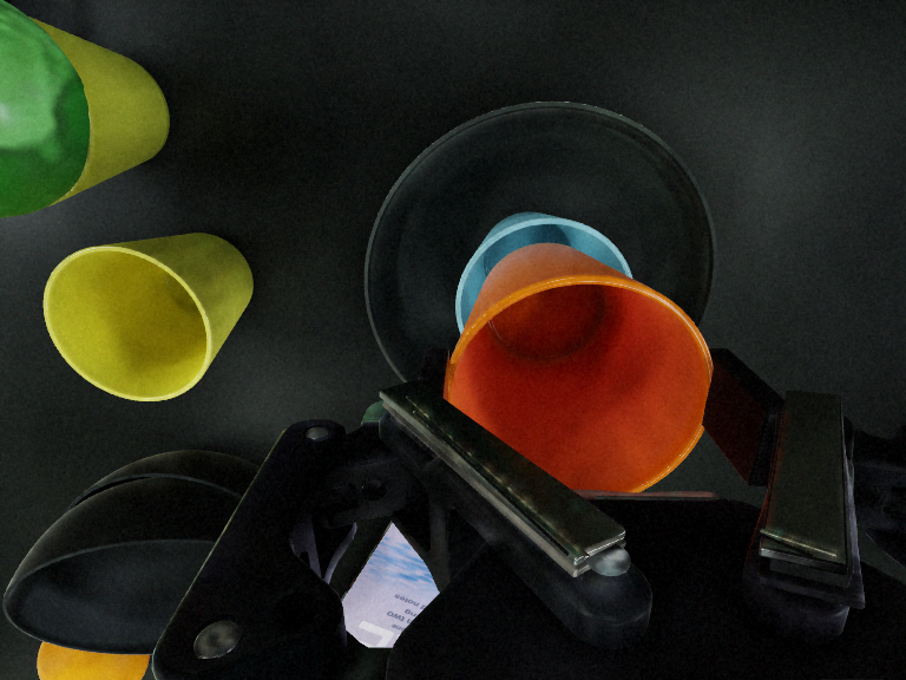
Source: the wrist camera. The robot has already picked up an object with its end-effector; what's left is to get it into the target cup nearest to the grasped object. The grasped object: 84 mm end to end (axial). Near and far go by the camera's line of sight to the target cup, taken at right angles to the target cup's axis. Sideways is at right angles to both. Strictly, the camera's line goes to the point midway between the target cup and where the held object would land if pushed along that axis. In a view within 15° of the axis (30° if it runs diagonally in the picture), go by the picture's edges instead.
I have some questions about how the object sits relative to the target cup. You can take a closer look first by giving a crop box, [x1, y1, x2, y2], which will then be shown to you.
[380, 150, 690, 460]
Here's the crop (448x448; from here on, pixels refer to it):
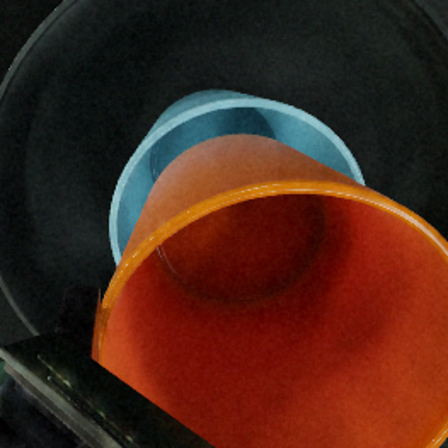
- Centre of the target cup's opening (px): (238, 229)
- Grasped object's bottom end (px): (235, 222)
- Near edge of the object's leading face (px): (205, 138)
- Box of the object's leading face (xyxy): [143, 132, 327, 303]
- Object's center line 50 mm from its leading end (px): (259, 294)
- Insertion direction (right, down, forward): [0.04, -0.39, 0.92]
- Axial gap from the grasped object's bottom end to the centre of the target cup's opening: 0.14 cm
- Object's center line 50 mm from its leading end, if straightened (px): (259, 291)
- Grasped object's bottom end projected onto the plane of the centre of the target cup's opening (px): (234, 220)
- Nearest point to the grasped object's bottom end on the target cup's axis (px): (238, 230)
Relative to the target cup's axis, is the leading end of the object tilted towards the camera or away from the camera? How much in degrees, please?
Towards, 1 degree
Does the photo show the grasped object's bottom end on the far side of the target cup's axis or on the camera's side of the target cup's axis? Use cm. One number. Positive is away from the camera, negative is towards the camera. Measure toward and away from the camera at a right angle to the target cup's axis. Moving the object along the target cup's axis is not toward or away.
-0.29
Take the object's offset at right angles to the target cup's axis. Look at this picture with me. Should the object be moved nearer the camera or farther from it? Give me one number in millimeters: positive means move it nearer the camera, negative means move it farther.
-2.9 mm
